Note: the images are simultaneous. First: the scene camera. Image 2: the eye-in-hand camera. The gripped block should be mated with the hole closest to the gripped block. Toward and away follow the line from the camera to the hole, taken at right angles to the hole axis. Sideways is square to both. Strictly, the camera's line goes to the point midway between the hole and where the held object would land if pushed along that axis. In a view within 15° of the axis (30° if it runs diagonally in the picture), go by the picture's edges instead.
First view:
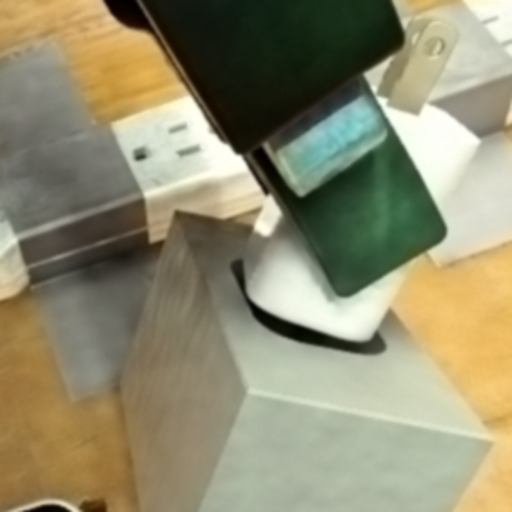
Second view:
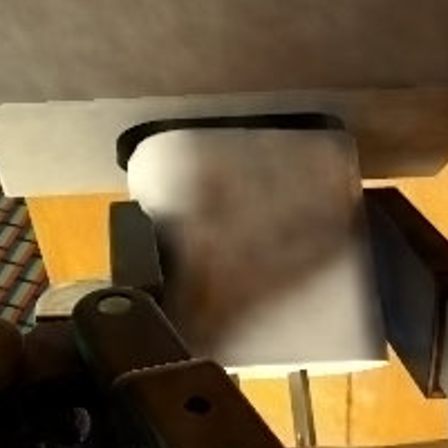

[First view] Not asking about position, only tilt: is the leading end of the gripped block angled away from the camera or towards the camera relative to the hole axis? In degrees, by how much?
towards, 2 degrees
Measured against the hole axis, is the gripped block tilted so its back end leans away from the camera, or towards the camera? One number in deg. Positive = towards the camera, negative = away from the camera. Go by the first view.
-2
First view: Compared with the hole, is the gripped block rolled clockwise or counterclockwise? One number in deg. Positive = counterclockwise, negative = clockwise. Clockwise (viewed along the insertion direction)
-10
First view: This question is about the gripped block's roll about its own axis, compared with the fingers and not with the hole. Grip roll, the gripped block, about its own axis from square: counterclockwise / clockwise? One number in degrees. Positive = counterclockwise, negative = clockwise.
-10
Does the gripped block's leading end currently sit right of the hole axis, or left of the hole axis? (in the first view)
left
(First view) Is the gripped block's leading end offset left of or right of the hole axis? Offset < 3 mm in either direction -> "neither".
neither
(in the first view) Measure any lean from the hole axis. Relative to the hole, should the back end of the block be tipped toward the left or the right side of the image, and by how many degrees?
Toward the left side, 3 degrees
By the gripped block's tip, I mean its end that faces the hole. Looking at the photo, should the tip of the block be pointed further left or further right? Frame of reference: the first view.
It should be pointed further right.
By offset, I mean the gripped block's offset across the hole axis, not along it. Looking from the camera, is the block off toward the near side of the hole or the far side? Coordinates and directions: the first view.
Far side
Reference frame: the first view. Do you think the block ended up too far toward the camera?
No
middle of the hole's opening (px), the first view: (303, 302)
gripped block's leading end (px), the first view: (302, 292)
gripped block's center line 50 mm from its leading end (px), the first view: (417, 60)
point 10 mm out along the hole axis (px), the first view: (320, 260)
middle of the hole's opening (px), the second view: (227, 146)
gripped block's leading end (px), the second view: (239, 153)
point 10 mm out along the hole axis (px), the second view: (232, 195)
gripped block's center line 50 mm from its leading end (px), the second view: (268, 422)
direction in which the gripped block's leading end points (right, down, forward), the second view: [-0.06, -0.95, 0.32]
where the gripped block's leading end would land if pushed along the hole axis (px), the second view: (238, 145)
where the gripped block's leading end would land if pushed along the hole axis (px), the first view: (300, 298)
